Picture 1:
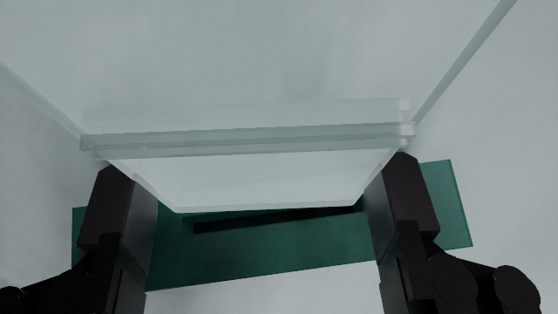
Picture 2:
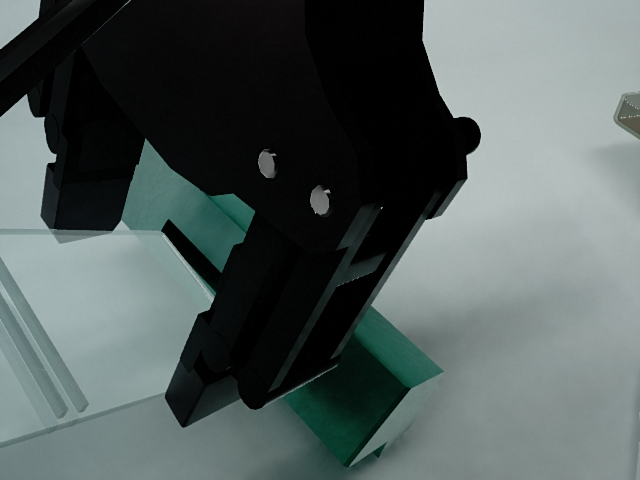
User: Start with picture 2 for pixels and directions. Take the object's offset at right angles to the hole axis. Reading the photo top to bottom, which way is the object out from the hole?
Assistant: Toward the bottom
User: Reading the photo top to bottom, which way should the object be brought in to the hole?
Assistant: Toward the top
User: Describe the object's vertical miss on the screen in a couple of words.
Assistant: Too far down
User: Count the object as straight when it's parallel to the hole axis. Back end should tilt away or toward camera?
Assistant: toward
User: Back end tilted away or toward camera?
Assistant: away
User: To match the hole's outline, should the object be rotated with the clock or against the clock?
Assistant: against
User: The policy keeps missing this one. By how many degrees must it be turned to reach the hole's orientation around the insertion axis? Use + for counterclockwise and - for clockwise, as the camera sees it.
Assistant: 5°
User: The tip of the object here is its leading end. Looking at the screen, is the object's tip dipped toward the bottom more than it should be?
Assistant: No
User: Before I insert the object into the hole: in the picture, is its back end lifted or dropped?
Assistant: Dropped
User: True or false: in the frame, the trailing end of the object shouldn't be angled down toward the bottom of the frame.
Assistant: True
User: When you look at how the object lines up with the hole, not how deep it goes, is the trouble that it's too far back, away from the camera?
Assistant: No
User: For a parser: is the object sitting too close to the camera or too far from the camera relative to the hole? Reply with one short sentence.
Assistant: It is too close to the camera.
